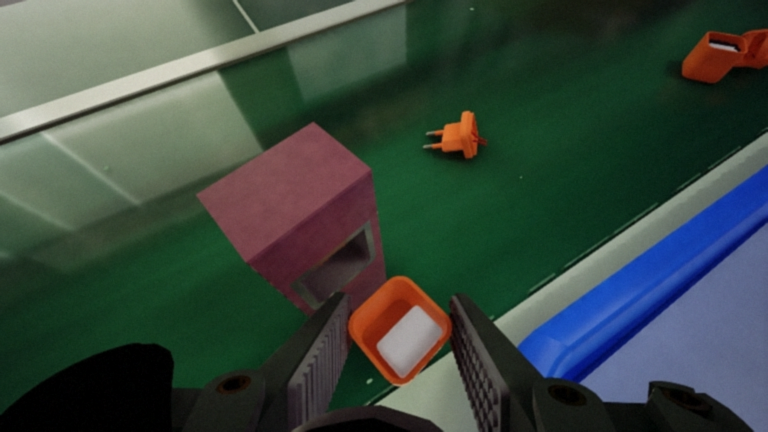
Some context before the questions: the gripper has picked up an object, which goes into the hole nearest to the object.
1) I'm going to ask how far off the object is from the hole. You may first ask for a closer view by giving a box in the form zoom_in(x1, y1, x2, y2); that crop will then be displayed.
zoom_in(270, 200, 470, 400)
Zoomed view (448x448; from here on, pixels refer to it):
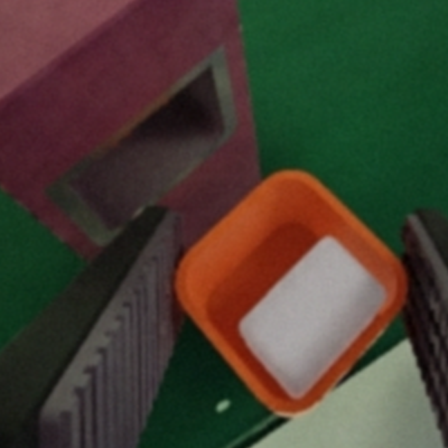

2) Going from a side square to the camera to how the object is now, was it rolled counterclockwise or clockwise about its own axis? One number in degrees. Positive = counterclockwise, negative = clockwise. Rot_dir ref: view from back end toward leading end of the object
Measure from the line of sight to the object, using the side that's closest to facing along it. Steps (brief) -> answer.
Across its leading end, its midline runs from (184, 284) to (283, 190)
Square to the camera, that would run from (185, 285) to (282, 188)
So it's rolled about 6° clockwise
Answer: -6

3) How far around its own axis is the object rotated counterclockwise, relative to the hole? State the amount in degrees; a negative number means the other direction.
1

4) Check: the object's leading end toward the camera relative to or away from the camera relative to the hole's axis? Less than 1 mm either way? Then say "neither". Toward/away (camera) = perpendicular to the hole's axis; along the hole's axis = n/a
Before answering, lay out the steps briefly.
Leading end at (235, 236), hole at (157, 155)
Gap along the axis ≈ 20.4 mm
Pushed straight in, it lands at (172, 168)
Its miss has a component of 19.8 px away from the camera
Scale that way ≈ 1.8 px/mm
Offset = 19.8 / 1.8 = 11.0 mm
Answer: away
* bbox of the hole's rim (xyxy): [66, 64, 226, 234]
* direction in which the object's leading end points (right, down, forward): [-0.68, -0.61, 0.41]
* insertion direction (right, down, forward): [-0.68, -0.60, 0.41]
